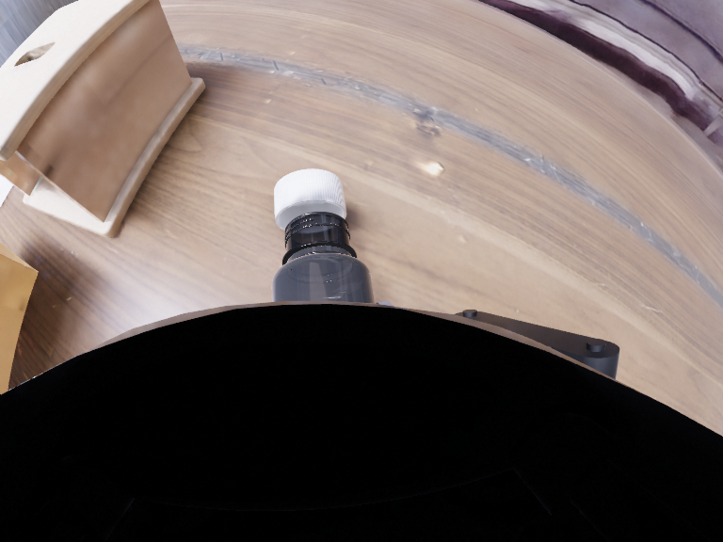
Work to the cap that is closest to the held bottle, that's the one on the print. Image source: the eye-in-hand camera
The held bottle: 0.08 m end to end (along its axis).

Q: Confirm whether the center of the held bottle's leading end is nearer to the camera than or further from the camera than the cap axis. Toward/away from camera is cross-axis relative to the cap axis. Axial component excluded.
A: further

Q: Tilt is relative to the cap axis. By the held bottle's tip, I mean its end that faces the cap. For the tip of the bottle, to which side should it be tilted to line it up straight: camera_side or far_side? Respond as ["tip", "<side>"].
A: ["tip", "camera_side"]

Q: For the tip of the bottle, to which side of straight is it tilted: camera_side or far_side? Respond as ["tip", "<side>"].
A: ["tip", "far_side"]

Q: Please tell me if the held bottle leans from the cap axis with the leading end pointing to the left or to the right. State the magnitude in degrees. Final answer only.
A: right, 0.8°

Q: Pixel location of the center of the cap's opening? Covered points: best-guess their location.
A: (310, 218)

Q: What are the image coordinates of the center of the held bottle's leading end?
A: (316, 229)

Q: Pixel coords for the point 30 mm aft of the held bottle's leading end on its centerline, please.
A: (321, 283)

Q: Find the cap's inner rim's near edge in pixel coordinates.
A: (309, 201)

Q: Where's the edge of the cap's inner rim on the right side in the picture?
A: (344, 215)

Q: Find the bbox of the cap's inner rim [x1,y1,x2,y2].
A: [278, 201, 343, 232]

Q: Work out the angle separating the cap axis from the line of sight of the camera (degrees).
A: 62.3°

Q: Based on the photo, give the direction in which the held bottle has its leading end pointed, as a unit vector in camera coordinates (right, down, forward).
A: [-0.14, -0.89, 0.43]

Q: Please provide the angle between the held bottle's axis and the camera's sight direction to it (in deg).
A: 56.3°

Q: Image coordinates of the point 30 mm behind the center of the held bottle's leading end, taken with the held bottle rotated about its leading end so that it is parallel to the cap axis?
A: (323, 286)

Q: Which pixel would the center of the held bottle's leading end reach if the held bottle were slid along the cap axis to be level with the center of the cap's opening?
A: (315, 219)
